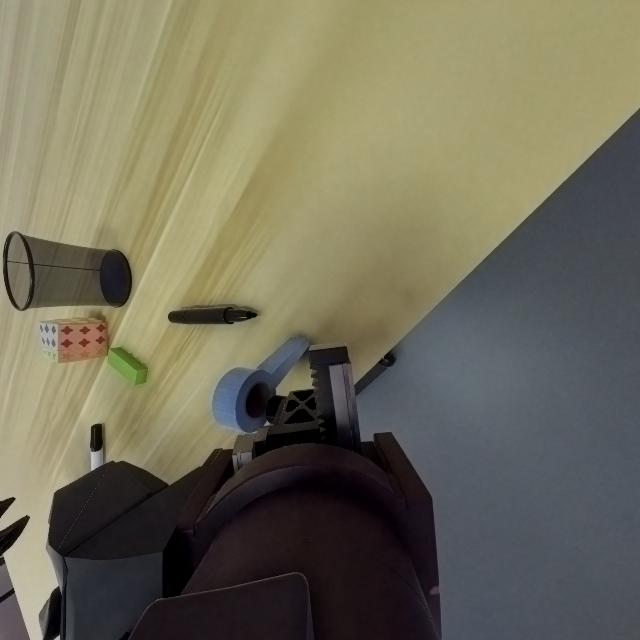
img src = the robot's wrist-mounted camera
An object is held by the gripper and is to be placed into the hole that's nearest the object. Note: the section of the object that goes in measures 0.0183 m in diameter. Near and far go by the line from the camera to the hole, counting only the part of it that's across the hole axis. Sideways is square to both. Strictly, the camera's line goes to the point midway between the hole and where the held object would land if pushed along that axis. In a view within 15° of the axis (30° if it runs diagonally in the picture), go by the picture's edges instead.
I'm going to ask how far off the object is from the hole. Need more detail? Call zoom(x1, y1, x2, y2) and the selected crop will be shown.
zoom(210, 350, 310, 450)
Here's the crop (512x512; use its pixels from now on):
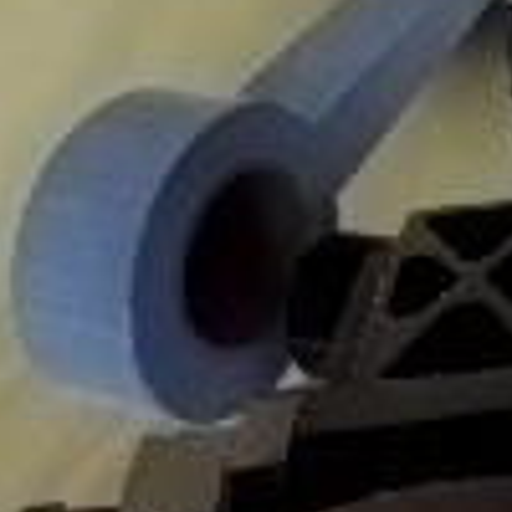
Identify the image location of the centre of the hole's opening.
(245, 257)
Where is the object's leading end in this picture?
(329, 304)
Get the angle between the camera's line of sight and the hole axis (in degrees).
52°
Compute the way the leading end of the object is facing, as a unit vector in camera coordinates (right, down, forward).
[-0.88, 0.08, 0.47]
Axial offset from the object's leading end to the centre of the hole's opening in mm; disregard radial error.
4.1 mm
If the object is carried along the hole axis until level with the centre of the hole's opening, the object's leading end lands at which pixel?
(304, 299)
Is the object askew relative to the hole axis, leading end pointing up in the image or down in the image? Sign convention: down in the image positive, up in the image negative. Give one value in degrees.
+3
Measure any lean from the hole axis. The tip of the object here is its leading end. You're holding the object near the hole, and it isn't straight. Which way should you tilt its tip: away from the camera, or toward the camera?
toward
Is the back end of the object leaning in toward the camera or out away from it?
toward
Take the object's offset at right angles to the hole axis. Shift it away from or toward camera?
Toward
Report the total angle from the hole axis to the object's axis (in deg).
5°
